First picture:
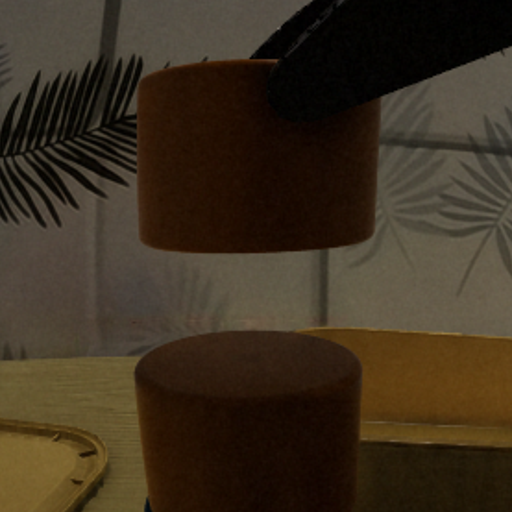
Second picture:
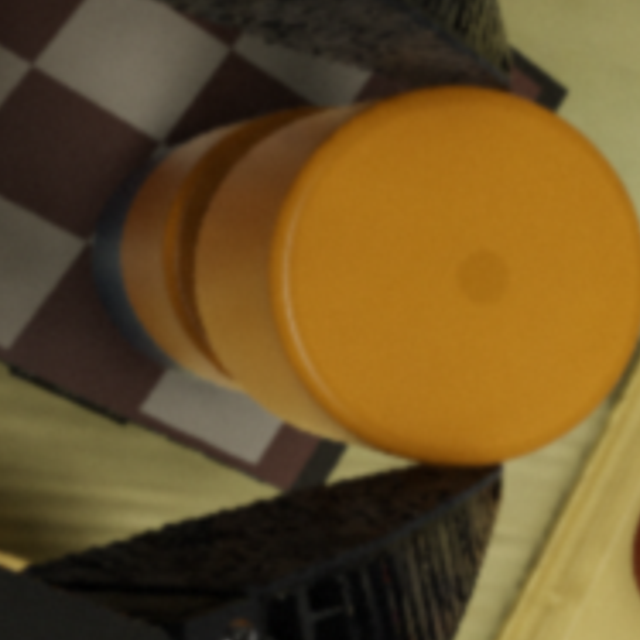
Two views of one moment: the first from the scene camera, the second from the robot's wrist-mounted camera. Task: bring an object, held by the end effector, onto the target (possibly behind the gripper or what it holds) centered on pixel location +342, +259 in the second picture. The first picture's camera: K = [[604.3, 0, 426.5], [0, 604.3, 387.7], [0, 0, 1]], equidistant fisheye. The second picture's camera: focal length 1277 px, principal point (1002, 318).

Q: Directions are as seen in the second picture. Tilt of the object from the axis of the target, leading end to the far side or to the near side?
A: near side
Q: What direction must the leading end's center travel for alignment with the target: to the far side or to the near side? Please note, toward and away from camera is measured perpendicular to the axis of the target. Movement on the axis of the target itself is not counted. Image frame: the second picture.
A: far side
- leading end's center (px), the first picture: (256, 237)
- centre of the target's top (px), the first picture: (247, 358)
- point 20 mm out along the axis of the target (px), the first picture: (247, 273)
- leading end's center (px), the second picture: (382, 275)
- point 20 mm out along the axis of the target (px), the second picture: (383, 259)
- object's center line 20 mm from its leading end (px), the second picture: (434, 276)
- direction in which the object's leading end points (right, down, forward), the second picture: [-0.72, -0.03, 0.69]
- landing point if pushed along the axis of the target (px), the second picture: (326, 273)
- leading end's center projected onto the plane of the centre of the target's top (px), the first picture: (255, 353)
